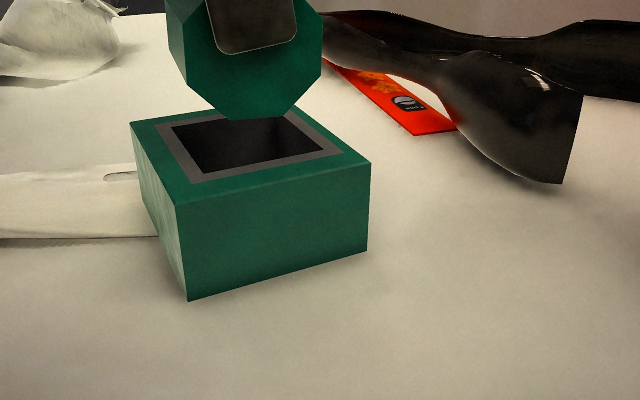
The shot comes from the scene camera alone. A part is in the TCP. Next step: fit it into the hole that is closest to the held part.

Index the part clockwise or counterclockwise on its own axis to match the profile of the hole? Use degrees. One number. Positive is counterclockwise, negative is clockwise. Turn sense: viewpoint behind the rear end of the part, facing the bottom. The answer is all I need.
6
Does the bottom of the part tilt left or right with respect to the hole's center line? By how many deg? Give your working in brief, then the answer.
Bottom at (241, 96)
10 mm back along its center line: (240, 66)
If it were straight, that would be at (239, 66)
The difference has a component of 1.2 px right
At about 3.21 px/mm, that's 1.2 / 3.21 = 0.4 mm
Its rear end leans asin(0.4 / 10) = 2° that way, so its bottom points left
=> Left, 2 degrees
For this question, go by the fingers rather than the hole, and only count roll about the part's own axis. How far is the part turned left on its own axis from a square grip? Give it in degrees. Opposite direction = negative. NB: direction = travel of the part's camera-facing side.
-5
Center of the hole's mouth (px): (244, 137)
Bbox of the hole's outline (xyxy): [170, 109, 324, 173]
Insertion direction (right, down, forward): [0.00, 0.87, 0.49]
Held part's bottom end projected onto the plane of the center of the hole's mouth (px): (244, 138)
